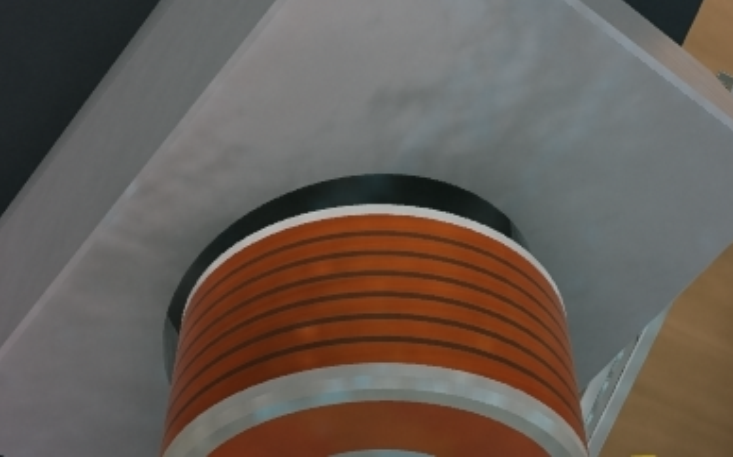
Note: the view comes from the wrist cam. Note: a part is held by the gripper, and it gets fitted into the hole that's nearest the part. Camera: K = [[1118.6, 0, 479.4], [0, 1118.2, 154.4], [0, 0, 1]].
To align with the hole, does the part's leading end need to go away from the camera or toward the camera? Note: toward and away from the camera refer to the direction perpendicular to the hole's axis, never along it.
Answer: Away
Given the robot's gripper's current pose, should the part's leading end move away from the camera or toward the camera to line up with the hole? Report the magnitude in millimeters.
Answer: Away, 6.9 mm
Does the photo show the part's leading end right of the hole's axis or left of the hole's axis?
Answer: Right
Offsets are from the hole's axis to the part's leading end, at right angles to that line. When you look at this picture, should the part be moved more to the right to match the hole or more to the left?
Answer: left
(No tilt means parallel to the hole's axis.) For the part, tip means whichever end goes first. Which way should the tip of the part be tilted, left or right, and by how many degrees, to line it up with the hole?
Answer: Left, 12 degrees
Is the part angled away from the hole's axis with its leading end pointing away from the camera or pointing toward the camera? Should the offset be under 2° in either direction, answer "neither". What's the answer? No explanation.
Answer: Toward
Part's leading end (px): [376, 337]
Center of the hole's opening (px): [360, 332]
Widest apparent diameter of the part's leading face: 382 px
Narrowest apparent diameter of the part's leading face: 247 px
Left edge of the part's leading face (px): [189, 360]
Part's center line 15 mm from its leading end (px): [377, 447]
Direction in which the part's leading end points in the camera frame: [-0.07, -0.66, 0.75]
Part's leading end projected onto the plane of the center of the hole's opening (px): [363, 288]
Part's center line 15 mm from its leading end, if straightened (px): [403, 432]
